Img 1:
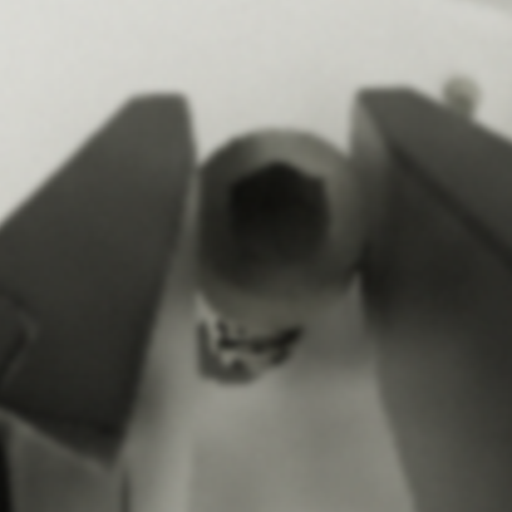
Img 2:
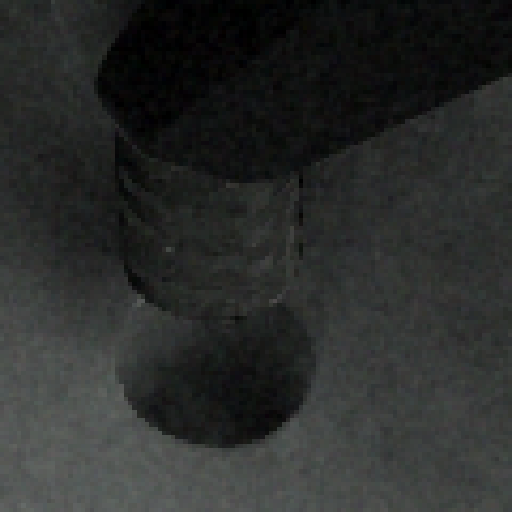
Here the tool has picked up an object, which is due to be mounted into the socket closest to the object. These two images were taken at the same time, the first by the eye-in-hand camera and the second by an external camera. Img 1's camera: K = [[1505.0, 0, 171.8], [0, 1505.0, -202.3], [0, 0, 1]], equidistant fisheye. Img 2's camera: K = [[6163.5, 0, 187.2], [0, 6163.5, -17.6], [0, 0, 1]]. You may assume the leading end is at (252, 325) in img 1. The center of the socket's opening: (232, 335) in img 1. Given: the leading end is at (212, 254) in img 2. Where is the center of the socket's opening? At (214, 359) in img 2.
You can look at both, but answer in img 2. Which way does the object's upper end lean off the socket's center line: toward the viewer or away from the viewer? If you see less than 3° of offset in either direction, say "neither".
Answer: neither
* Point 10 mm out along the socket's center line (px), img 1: (232, 308)
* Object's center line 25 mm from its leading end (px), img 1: (276, 226)
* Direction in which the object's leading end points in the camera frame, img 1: [-0.02, 0.59, 0.81]
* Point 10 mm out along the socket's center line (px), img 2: (224, 242)
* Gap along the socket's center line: 0.6 cm
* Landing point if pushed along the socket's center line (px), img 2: (206, 327)
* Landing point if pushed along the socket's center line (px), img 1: (251, 341)
